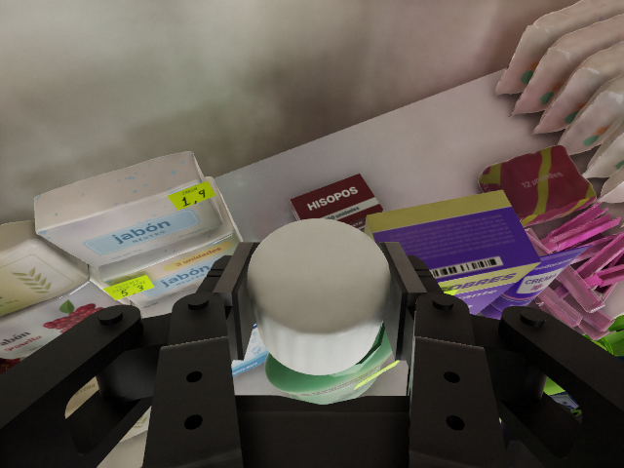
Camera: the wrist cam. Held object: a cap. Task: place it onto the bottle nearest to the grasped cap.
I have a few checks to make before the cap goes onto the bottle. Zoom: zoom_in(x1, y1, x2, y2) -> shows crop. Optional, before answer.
zoom_in(220, 218, 470, 468)
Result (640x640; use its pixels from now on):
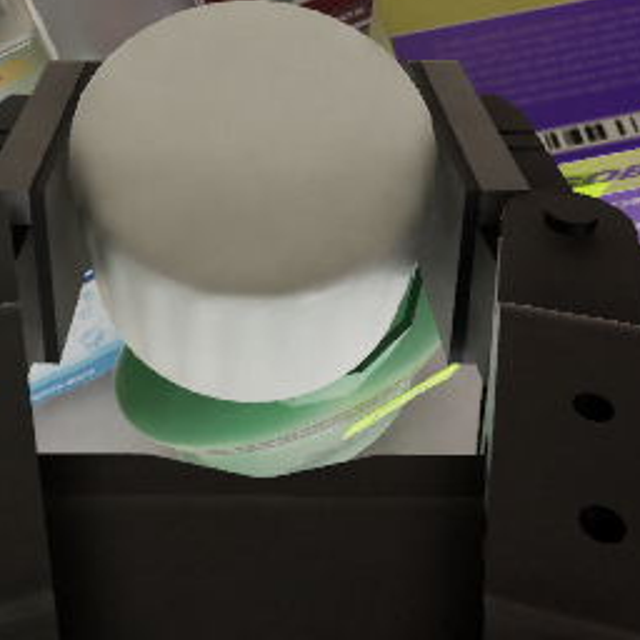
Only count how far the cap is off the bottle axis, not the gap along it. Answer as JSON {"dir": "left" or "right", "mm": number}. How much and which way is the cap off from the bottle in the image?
{"dir": "left", "mm": 7.5}
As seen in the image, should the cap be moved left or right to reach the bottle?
Right
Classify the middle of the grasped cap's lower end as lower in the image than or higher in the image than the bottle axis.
lower
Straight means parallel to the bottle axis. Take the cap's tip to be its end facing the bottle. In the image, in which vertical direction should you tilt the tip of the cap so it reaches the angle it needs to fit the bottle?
Up
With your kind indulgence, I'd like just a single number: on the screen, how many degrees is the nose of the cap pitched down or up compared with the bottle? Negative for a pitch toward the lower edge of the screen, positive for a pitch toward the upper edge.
-9.4°
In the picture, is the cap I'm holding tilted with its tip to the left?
Yes
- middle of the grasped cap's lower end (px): (250, 252)
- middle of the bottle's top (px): (301, 255)
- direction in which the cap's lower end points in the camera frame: [0.00, 0.59, 0.81]
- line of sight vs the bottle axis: 14.1 deg
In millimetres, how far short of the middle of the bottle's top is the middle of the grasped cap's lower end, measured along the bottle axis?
Unclear when looking along the axis: probably 0 to 16 mm. A side view would help.
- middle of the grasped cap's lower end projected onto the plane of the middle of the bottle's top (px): (252, 269)
